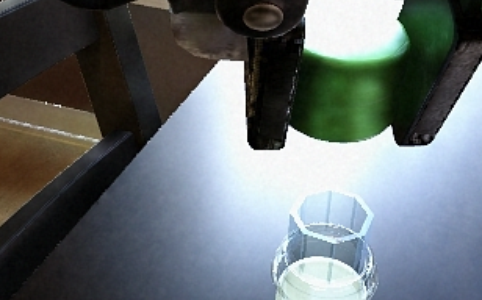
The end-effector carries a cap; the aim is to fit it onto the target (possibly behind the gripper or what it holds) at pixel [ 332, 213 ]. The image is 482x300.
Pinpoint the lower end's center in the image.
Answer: [335, 104]
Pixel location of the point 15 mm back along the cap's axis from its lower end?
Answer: [343, 41]
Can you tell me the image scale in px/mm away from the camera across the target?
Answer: 2.8
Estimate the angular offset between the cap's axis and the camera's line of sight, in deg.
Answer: 53°
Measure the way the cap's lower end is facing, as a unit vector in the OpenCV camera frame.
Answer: [-0.09, 0.77, 0.63]
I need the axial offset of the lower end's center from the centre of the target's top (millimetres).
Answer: 34 mm
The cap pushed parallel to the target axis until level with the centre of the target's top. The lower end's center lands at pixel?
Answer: [320, 226]
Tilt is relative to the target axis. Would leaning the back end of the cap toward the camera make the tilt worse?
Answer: Yes
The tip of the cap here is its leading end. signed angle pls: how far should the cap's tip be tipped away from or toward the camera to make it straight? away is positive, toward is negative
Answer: -5°
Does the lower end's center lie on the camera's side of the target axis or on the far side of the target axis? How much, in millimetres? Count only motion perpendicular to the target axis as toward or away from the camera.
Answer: Camera's side, 5 mm
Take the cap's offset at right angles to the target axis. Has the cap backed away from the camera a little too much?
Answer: No
